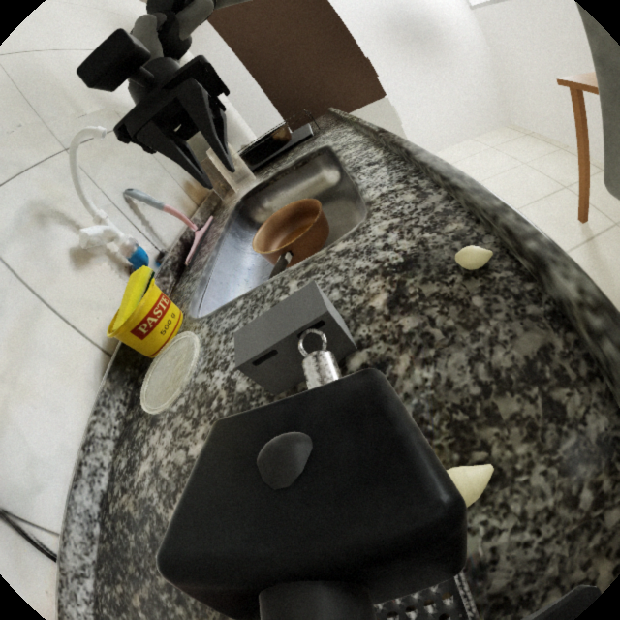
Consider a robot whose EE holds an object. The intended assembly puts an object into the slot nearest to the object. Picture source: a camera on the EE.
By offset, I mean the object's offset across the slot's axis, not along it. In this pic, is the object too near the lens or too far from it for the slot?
Too near

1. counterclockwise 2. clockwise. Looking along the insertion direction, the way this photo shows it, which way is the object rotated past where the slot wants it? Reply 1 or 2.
2

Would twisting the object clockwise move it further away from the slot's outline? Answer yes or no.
Yes

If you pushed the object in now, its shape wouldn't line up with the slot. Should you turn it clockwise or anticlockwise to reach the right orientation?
Turn it anticlockwise.

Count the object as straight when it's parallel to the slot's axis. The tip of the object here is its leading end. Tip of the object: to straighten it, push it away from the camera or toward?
Away

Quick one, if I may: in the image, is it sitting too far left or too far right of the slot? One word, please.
left
